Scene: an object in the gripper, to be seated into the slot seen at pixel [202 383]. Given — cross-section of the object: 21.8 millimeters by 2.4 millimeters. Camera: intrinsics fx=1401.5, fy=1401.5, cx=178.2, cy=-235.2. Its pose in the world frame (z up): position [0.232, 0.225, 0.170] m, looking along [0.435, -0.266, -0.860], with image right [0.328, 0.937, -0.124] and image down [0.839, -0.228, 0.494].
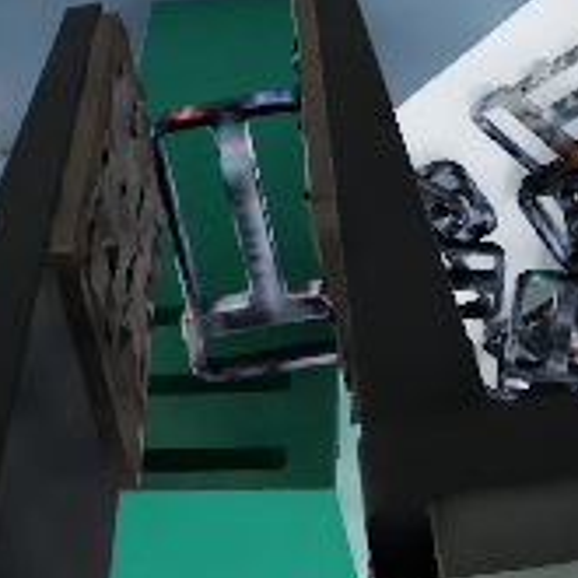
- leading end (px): (285, 365)
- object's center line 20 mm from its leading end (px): (251, 222)
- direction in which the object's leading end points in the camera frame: [0.22, 0.94, 0.26]
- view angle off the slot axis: 39 degrees
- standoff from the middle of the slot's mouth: 5.2 mm
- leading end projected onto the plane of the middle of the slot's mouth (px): (292, 393)
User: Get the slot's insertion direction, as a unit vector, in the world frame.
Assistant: [0.99, -0.13, 0.00]
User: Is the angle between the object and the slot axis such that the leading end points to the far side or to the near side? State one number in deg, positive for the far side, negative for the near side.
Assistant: -13
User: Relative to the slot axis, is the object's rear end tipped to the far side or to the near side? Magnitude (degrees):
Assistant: 13 degrees to the far side
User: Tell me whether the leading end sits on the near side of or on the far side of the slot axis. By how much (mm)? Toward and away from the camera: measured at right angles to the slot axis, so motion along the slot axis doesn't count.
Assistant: 5.3 mm to the near side
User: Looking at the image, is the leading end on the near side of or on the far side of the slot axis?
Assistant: near side
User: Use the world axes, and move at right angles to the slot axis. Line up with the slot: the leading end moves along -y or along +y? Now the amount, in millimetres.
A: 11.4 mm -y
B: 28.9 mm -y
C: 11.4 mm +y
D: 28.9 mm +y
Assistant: A
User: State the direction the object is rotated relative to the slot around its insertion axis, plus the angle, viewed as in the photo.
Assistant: counterclockwise, 9°
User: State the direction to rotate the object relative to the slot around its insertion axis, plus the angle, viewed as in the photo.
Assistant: clockwise, 9°
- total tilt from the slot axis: 13 degrees
